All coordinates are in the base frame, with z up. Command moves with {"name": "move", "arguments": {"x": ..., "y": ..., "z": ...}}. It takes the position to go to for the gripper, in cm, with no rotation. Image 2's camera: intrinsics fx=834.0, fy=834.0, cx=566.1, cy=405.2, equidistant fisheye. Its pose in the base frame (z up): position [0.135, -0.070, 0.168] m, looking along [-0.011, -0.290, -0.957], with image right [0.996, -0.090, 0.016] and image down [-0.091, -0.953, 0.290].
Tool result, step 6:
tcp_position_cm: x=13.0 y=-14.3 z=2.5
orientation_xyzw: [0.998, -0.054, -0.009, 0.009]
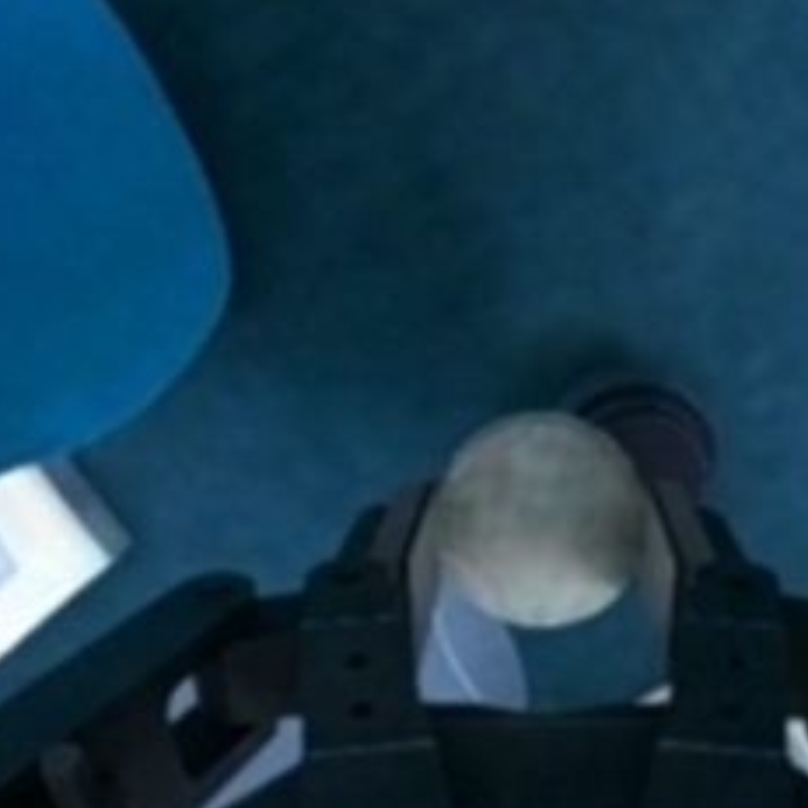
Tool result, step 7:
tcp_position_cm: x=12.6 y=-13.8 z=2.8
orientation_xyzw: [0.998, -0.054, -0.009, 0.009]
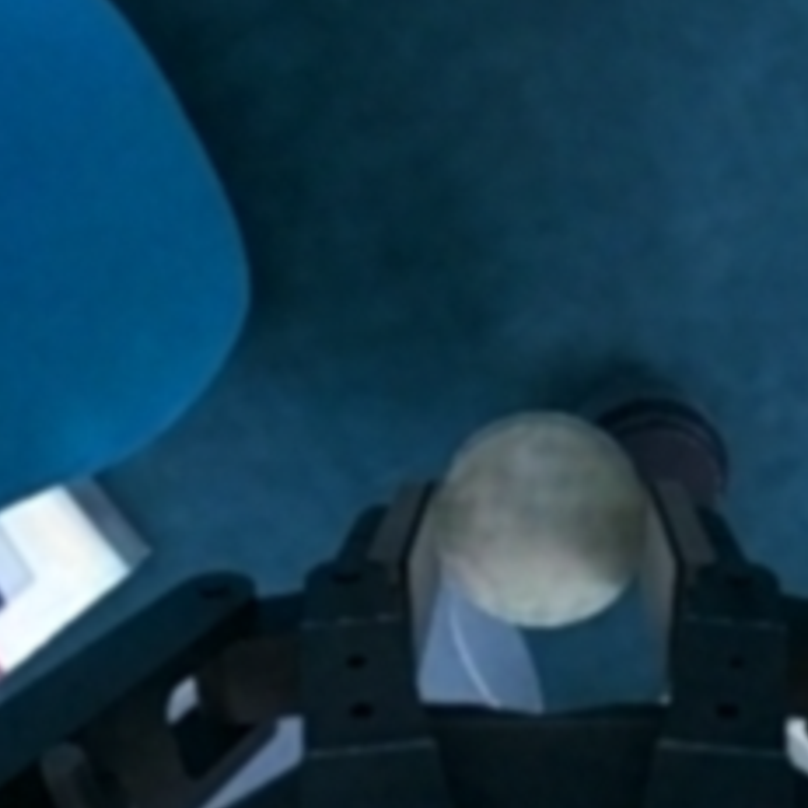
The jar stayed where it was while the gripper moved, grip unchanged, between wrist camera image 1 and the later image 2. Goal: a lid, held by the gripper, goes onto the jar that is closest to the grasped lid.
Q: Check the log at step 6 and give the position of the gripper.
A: x=13.0 y=-14.3 z=2.5

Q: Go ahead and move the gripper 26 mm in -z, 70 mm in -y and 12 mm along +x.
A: {"name": "move", "arguments": {"x": 13.8, "y": -20.8, "z": 0.2}}

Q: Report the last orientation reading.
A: [0.998, -0.054, -0.009, 0.009]
